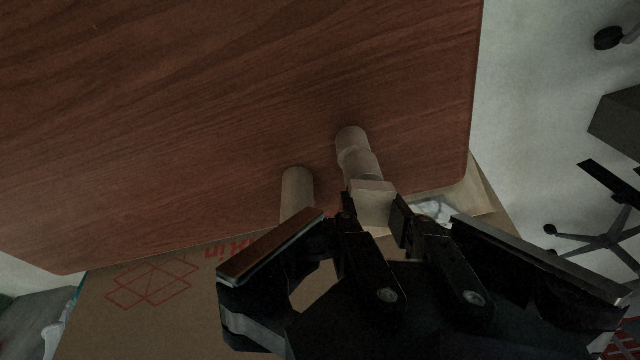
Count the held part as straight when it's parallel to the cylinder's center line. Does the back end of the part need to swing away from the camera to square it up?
Yes

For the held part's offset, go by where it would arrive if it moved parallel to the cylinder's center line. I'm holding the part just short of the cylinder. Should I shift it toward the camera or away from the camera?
I should shift it toward the camera.

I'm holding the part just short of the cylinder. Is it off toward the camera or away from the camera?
It's off away from the camera.

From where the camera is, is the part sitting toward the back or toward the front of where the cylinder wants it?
back
